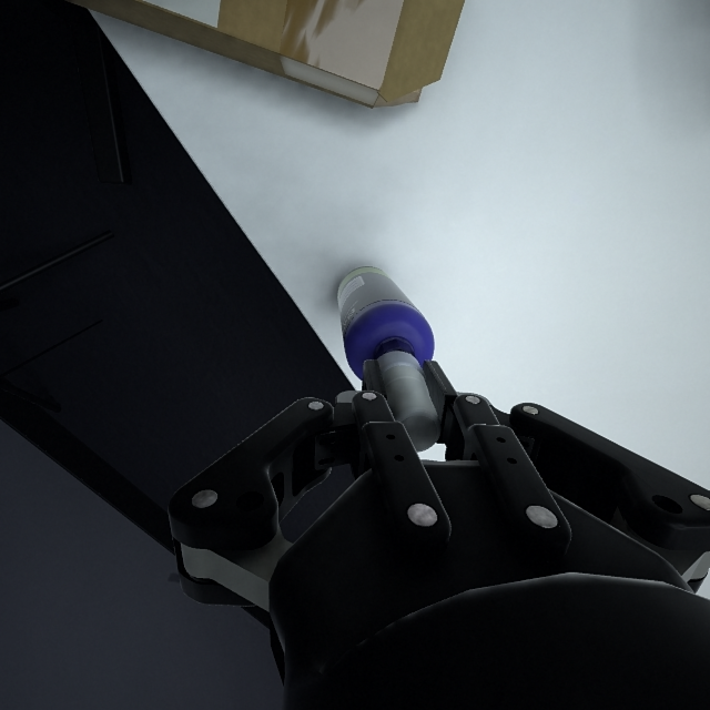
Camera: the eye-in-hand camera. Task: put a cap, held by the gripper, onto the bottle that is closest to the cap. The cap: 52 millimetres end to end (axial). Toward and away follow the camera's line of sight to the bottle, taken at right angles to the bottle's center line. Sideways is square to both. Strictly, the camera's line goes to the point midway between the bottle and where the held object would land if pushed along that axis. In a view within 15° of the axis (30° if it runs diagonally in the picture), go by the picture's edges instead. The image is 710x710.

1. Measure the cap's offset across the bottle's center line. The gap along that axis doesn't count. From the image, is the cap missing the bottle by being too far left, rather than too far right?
Yes
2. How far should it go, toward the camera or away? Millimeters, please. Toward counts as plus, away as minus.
+4 mm
